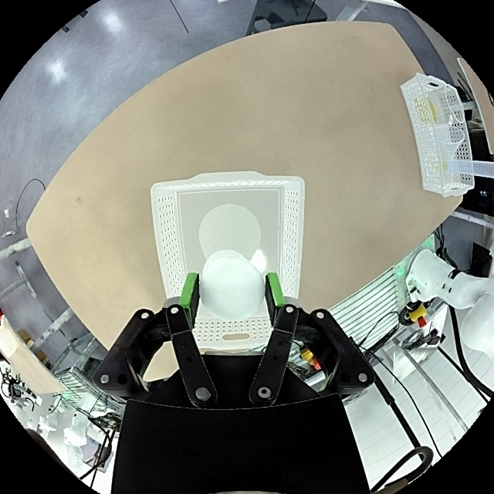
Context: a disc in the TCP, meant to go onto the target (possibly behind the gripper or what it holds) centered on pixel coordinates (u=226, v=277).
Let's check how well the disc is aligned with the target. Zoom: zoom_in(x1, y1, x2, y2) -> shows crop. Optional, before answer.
zoom_in(170, 230, 290, 350)
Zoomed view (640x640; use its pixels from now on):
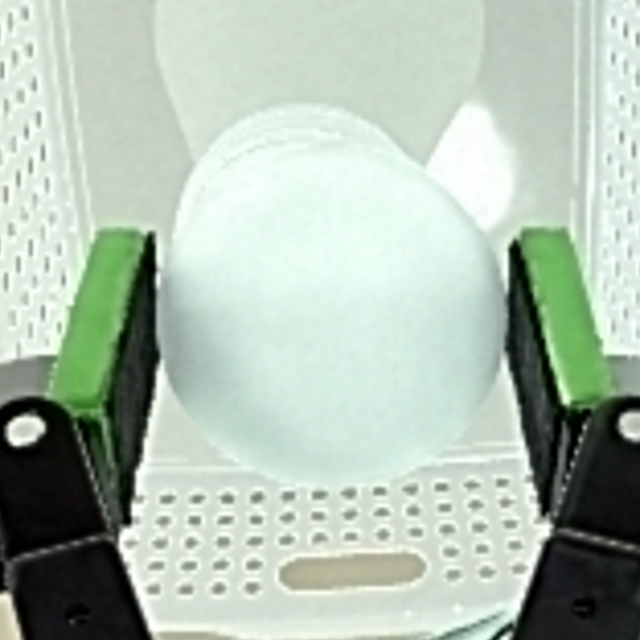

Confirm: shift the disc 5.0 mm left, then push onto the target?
No. Swing the disc's tail end 17° away from the camera, pivoting on its leading end. Then make that move, and push it straight on.
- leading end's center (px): (331, 306)
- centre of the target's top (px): (303, 255)
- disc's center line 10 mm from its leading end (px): (331, 320)
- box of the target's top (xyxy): [173, 131, 433, 367]
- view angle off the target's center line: 27°
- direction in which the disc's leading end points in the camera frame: [-0.07, 0.00, 1.00]
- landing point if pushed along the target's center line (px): (332, 259)
